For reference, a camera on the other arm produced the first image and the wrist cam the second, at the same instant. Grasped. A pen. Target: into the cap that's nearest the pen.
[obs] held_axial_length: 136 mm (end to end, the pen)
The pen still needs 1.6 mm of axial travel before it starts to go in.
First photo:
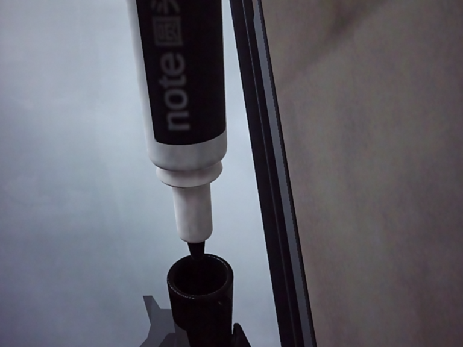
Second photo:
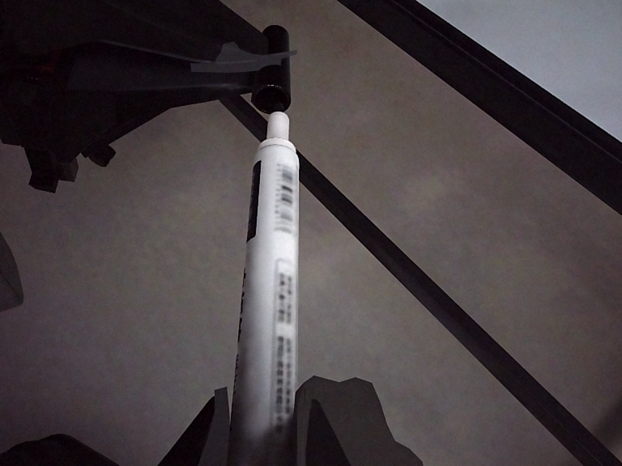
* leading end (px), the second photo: [279, 104]
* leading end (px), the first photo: [197, 259]
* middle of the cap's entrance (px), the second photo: [271, 100]
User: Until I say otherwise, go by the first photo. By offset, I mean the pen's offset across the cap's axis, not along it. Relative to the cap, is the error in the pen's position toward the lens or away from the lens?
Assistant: Away from the lens
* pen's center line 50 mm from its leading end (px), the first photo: [176, 24]
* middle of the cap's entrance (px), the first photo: [200, 274]
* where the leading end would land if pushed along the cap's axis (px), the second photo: [279, 101]
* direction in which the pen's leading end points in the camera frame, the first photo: [0.03, 0.86, 0.51]
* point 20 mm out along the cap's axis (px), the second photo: [268, 141]
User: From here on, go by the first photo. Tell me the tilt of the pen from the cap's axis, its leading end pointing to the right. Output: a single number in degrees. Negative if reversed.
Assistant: 1
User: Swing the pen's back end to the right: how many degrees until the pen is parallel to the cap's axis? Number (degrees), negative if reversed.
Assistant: 1
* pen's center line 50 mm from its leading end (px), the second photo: [273, 218]
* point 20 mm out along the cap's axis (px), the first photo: [195, 196]
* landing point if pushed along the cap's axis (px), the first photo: [198, 265]
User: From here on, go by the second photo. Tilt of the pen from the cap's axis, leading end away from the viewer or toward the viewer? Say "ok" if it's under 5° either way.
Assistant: ok
